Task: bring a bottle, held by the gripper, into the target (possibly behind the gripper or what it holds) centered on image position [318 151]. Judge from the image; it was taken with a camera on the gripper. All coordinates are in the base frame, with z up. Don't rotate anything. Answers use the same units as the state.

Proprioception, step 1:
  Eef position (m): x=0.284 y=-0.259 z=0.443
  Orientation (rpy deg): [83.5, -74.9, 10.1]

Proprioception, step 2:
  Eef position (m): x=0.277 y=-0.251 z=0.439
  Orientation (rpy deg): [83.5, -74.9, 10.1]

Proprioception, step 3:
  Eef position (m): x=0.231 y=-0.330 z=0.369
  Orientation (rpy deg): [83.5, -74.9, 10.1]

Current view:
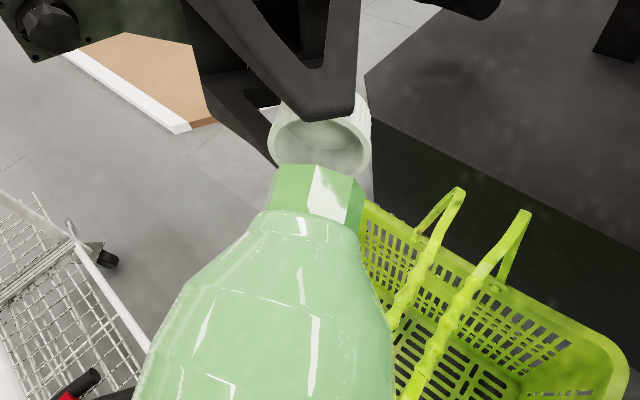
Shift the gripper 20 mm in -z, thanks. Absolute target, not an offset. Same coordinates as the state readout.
x=0.231 y=-0.330 z=0.349
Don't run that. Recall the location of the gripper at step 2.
x=0.277 y=-0.251 z=0.439
